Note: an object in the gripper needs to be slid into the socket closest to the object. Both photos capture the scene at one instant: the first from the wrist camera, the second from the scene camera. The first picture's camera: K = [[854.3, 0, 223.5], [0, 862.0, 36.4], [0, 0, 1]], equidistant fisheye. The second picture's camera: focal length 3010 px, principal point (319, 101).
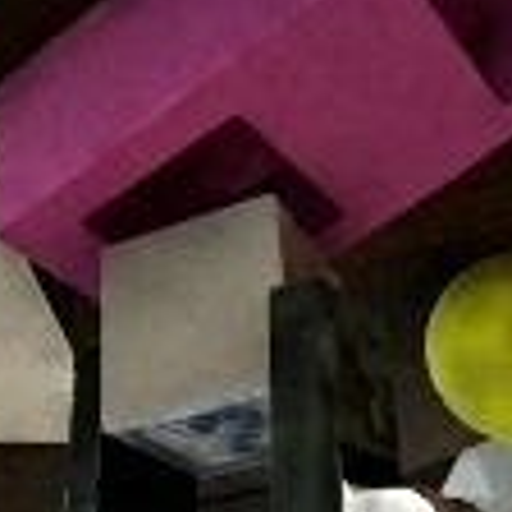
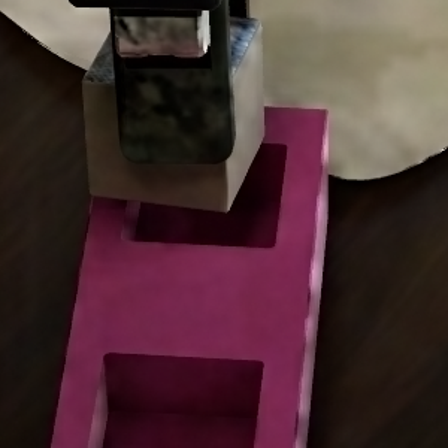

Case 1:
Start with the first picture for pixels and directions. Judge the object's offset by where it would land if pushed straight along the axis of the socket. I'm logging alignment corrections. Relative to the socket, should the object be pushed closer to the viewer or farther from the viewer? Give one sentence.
It should be pushed closer to the viewer.

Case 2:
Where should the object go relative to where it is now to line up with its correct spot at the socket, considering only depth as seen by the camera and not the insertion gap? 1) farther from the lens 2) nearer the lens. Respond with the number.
2

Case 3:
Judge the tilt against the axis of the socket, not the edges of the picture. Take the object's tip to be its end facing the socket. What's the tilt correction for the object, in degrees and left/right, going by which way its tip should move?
7° left

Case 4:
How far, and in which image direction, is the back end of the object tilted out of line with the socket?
7° to the left

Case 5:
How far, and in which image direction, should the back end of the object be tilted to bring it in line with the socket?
7° to the right

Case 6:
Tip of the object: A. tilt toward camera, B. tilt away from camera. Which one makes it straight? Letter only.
B

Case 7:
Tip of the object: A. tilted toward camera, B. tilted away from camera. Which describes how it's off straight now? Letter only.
A

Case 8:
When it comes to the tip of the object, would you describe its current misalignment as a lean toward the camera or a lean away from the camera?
Toward

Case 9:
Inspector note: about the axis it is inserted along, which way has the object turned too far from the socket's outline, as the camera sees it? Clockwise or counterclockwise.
clockwise

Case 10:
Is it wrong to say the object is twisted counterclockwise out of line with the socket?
Yes
